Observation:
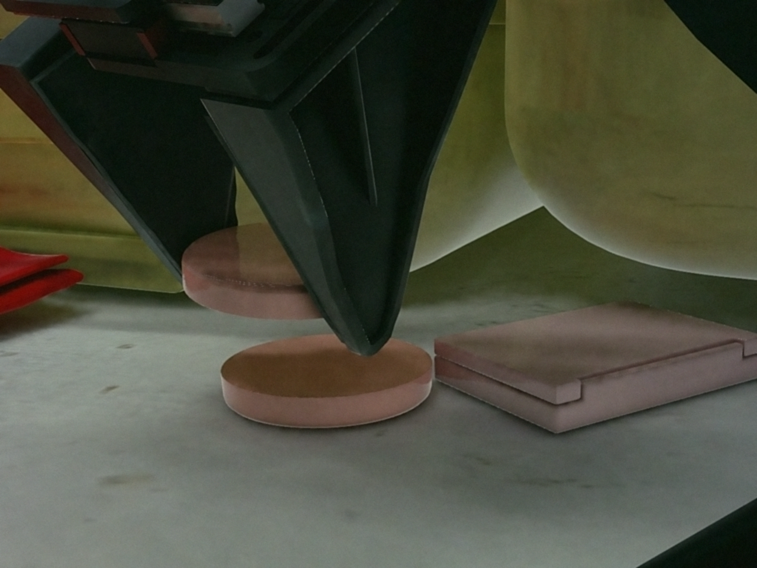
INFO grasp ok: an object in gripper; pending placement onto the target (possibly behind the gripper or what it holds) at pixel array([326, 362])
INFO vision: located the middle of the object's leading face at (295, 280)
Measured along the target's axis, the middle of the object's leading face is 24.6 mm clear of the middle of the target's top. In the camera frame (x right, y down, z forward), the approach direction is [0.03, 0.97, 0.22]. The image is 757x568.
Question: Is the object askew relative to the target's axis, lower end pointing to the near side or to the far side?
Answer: far side
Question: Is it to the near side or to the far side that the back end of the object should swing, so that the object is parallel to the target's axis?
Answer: far side
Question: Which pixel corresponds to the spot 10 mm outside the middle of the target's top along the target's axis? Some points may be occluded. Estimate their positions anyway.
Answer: (325, 326)
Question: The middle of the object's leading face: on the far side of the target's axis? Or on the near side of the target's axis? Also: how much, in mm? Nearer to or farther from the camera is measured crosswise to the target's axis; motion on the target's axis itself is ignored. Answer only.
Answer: near side, 7 mm
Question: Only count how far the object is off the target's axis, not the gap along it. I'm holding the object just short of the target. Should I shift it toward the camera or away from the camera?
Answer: I should shift it away from the camera.
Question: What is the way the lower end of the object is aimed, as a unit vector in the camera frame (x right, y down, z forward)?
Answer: [-0.01, 0.94, 0.33]
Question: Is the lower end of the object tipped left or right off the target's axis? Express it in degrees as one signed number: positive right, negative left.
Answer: -2
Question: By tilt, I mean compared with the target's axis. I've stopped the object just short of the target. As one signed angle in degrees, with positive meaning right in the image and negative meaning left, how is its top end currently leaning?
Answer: 2°
